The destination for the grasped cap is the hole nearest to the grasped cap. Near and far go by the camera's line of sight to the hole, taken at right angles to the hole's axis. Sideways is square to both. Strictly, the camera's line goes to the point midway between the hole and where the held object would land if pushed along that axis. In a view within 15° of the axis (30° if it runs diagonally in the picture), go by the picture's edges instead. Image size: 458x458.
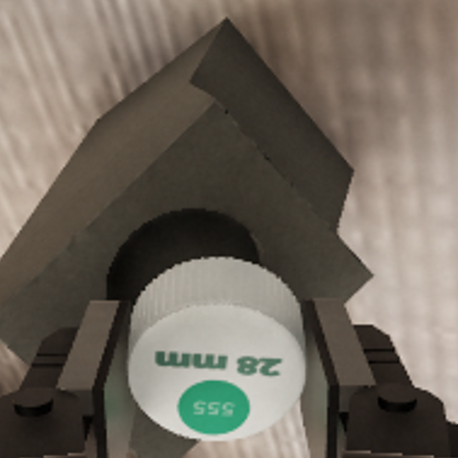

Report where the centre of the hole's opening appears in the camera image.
(190, 291)
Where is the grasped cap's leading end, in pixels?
(216, 329)
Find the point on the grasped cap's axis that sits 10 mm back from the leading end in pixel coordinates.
(217, 364)
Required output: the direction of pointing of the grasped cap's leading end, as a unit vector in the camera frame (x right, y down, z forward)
[-0.02, -0.56, 0.83]
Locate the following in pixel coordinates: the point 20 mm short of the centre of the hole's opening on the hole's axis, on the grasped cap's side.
(212, 328)
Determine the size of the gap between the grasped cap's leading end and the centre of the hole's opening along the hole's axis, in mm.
15
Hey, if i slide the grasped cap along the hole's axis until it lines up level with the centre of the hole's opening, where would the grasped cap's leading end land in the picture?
(199, 301)
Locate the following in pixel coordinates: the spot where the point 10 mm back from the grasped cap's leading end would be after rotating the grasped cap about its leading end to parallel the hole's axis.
(230, 351)
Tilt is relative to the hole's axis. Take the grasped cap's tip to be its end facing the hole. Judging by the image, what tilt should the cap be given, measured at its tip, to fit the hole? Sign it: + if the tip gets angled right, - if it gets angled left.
-18°
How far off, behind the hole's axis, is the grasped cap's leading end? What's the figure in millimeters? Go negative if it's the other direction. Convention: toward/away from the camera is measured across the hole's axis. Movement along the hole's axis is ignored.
3
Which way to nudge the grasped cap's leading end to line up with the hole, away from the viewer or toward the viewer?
toward
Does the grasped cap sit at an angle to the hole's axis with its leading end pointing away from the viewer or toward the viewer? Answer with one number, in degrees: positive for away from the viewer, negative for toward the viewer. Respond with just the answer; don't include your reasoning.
-7
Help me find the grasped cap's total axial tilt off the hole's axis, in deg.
19
